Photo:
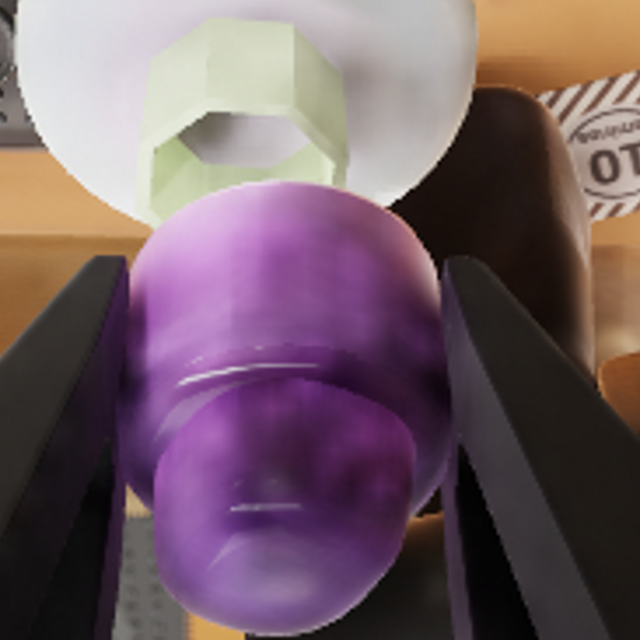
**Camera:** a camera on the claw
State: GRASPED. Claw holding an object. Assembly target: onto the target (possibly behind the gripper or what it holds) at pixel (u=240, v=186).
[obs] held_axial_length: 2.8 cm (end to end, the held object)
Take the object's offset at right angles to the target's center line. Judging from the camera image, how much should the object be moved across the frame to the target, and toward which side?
4.3 mm toward the left

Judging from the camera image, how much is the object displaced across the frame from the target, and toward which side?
4.3 mm toward the right

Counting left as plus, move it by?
4.3 mm

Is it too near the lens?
Yes

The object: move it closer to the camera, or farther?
Farther

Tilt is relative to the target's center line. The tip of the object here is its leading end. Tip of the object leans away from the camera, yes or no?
No

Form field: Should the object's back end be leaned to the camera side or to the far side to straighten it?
The back end should be leaned 3° to the camera side.
